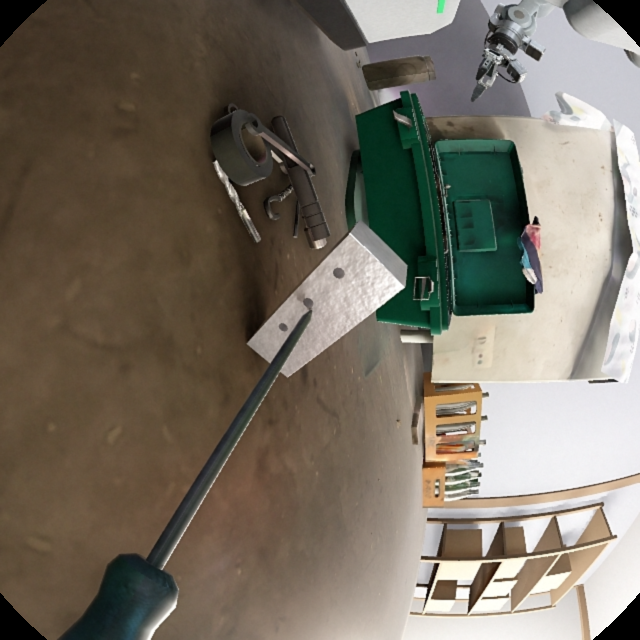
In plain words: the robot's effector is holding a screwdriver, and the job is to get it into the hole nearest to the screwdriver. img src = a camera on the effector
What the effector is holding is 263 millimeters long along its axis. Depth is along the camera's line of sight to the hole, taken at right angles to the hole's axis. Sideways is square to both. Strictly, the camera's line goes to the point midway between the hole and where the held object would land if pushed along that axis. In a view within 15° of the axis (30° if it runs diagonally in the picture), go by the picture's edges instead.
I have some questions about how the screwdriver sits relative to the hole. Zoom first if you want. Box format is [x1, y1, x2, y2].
[260, 260, 360, 360]
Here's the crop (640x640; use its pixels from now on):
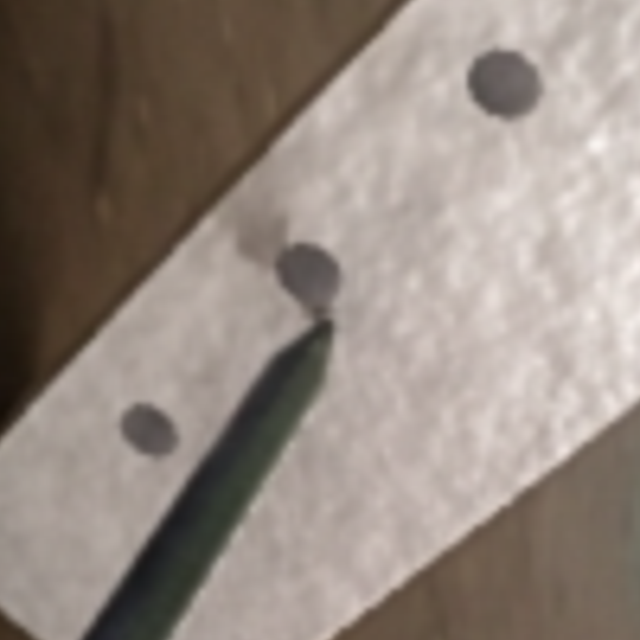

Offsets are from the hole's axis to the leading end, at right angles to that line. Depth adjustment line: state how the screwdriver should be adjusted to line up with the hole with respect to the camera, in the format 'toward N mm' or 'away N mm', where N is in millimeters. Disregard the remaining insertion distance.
toward 4 mm

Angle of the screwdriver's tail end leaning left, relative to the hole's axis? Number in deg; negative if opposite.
+1
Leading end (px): [326, 327]
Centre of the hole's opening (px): [309, 273]
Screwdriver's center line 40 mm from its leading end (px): [154, 596]
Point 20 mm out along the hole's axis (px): [229, 393]
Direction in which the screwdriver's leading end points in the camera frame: [0.31, -0.54, 0.79]
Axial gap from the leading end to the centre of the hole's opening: 0 mm
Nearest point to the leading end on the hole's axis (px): [307, 275]
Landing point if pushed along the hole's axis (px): [327, 325]
